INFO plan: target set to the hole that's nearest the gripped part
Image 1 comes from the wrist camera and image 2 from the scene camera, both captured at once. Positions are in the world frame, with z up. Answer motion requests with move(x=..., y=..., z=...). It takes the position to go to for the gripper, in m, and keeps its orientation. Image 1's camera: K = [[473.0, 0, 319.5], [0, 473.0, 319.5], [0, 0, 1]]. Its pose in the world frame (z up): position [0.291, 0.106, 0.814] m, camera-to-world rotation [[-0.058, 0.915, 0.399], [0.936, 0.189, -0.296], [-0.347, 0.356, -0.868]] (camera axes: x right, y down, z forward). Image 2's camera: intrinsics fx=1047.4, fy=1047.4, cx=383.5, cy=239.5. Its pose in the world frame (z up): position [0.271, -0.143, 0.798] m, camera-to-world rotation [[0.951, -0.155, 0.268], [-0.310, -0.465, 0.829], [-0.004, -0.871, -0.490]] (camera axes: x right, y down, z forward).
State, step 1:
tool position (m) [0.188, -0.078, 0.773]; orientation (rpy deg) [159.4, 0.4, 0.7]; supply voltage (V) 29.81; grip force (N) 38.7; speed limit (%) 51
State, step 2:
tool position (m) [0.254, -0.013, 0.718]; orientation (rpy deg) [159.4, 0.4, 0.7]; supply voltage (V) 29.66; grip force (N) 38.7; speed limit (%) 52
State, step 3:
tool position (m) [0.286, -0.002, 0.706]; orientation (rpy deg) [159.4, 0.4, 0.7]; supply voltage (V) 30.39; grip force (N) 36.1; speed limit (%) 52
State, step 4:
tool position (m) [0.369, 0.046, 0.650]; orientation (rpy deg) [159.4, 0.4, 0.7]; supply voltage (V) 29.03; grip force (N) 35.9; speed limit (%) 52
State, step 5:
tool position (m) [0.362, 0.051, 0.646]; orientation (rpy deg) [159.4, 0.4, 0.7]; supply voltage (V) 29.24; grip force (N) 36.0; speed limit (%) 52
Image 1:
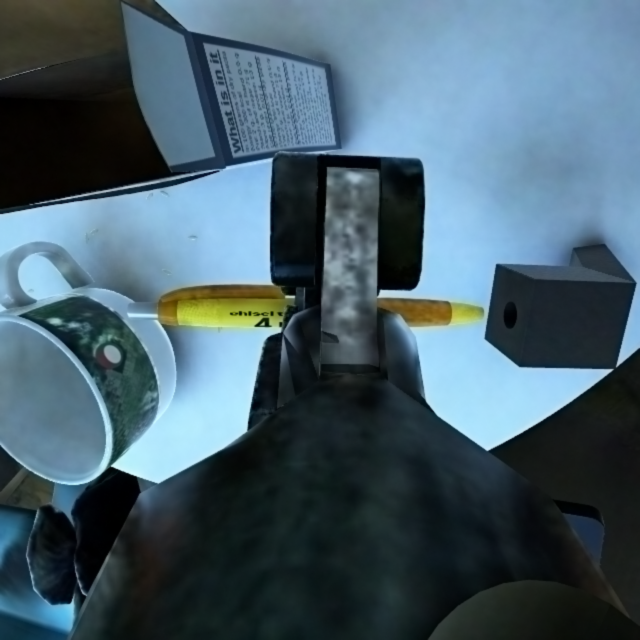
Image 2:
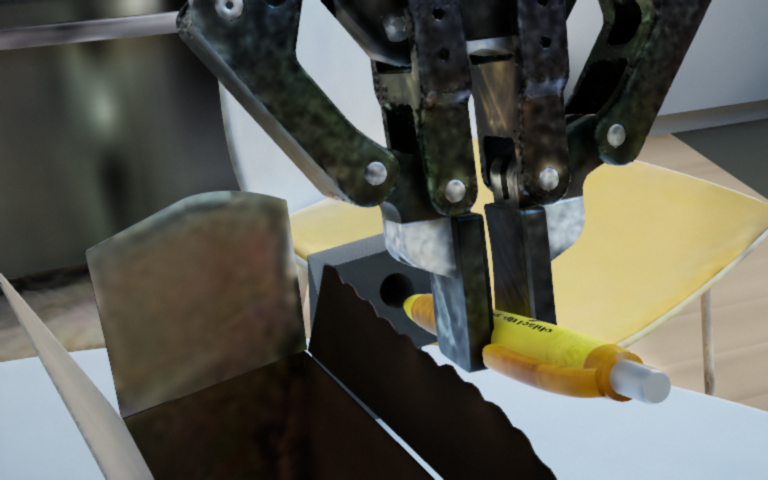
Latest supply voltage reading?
29.24 V
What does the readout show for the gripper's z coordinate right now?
0.646 m
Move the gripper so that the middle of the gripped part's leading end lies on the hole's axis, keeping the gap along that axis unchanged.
move(x=0.361, y=0.052, z=0.649)
